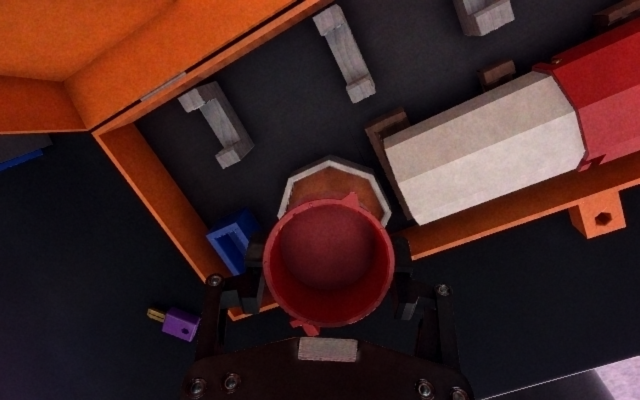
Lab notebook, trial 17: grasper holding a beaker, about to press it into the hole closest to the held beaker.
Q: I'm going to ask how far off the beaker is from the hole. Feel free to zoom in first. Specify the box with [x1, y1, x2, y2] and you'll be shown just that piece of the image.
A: [230, 150, 440, 360]
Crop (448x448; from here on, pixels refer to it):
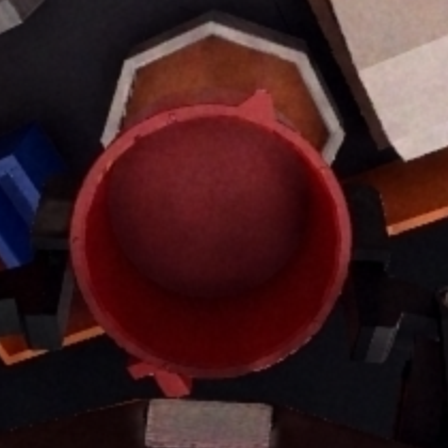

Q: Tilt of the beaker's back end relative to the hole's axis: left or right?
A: right

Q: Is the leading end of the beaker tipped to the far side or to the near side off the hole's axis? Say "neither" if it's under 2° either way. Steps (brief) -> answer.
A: Leading end at (208, 197)
30 mm back along its center line: (209, 228)
If it were straight, that would be at (194, 270)
The difference has a component of 39.3 px to the near side
At about 3.8 px/mm, that's 39.3 / 3.8 = 10.3 mm
Its back end leans asin(10.3 / 30) = 20° that way, so its leading end points to the far side
So: far side
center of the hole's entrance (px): (220, 139)
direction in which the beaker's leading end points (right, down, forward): [0.01, -0.10, 0.99]
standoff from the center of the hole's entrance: 32.7 mm
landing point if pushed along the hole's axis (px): (220, 137)
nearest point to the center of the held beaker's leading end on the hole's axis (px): (208, 199)
